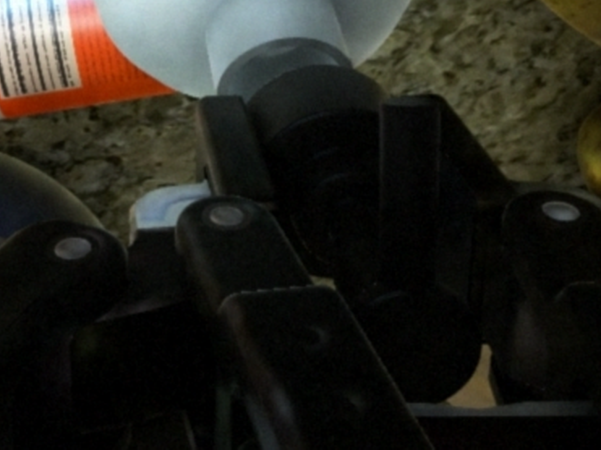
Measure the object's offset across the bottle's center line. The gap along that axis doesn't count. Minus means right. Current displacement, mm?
-2.8 mm

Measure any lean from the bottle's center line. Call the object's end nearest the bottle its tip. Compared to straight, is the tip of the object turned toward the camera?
No

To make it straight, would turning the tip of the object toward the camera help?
Yes

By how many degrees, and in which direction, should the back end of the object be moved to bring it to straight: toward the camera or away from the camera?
22°, away from the camera
